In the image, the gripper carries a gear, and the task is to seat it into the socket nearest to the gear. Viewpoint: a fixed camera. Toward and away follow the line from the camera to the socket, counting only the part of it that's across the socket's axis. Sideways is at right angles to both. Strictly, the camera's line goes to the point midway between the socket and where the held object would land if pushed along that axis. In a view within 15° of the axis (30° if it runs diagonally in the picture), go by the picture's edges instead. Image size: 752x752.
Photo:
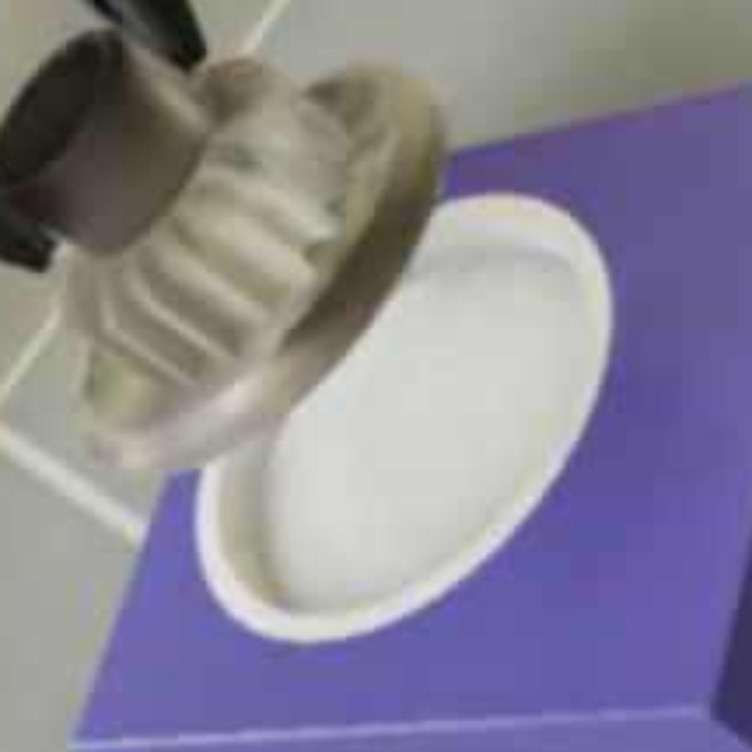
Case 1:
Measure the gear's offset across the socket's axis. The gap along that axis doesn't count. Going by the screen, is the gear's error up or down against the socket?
The error is up on the screen.
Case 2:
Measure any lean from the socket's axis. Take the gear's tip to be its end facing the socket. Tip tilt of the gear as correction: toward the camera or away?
As correction, the tip should be tilted 8° away from the camera.
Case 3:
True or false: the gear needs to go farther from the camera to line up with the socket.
True
